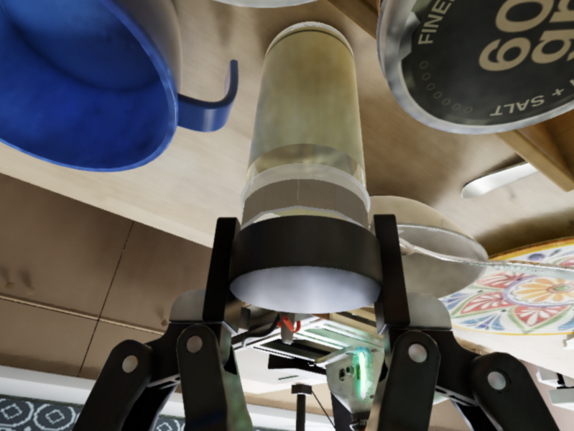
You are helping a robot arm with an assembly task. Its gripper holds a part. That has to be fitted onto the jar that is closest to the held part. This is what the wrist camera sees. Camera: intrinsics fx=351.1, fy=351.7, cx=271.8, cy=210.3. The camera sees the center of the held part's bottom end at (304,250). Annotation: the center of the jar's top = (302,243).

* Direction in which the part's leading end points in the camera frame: [0.06, -0.86, 0.50]
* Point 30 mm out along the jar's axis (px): (299,330)
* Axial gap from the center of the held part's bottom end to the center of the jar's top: 2 mm
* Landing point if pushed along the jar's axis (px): (304,245)
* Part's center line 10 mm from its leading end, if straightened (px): (303,277)

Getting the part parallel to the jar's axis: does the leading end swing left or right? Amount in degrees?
Right, 1 deg

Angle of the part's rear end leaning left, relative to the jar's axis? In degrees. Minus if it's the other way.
-1

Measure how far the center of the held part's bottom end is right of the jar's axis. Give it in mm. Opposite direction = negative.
1

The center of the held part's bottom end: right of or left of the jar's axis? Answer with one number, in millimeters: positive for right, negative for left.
1

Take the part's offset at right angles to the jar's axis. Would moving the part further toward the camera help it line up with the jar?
Yes

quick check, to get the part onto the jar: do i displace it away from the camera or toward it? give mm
toward the camera, 2 mm

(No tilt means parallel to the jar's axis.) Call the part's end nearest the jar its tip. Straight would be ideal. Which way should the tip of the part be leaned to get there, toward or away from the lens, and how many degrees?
Away from the lens, 4°

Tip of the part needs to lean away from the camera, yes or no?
Yes
